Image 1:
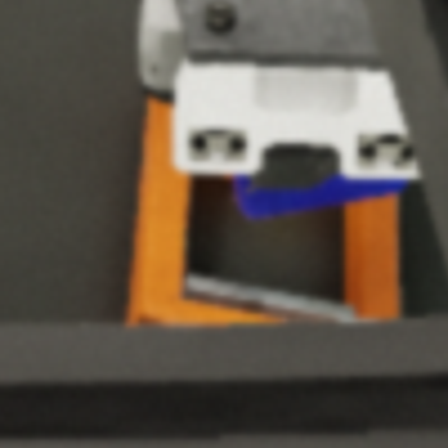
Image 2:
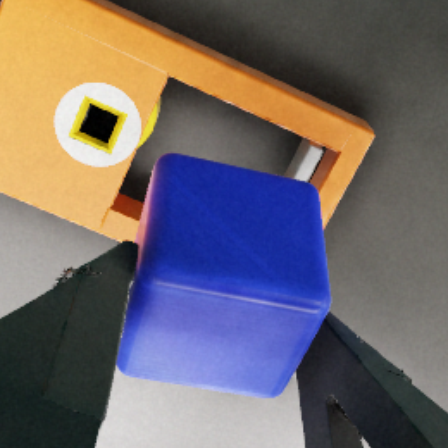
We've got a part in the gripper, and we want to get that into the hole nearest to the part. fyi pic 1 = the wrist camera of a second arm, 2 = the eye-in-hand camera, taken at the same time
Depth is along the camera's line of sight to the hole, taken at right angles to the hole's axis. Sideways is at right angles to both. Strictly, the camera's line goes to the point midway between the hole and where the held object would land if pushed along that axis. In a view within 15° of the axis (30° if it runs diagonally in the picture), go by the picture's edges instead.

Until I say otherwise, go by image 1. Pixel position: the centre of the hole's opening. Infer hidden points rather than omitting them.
[275, 229]
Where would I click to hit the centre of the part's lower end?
[314, 142]
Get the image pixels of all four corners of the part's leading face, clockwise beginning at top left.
[224, 91], [379, 64], [407, 196], [245, 224]
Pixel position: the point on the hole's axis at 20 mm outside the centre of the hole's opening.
[299, 175]
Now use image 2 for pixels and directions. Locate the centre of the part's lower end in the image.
[222, 217]
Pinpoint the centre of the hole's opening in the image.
[223, 180]
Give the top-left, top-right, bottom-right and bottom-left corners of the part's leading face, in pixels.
[162, 145], [318, 179], [272, 277], [134, 251]
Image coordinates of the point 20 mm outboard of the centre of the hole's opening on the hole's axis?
[223, 203]
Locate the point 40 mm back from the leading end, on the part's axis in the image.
[218, 344]
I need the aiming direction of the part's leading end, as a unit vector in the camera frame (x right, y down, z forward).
[0.01, -0.67, 0.74]
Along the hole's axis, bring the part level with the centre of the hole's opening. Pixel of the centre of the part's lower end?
[222, 178]
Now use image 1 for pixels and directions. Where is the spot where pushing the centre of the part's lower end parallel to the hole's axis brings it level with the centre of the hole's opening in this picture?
[277, 228]
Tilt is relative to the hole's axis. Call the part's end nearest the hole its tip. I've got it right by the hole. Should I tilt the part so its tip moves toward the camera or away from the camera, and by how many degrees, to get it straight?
Tip toward the camera, 14.2°
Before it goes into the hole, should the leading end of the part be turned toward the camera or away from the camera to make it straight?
toward
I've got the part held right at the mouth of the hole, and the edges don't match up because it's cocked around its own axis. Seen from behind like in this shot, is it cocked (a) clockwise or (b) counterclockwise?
b
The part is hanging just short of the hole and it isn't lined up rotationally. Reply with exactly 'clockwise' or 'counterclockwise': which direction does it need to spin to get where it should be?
clockwise
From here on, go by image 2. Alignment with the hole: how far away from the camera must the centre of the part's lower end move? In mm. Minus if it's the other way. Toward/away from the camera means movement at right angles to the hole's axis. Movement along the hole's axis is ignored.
0.4
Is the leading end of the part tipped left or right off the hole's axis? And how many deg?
right, 0.9°
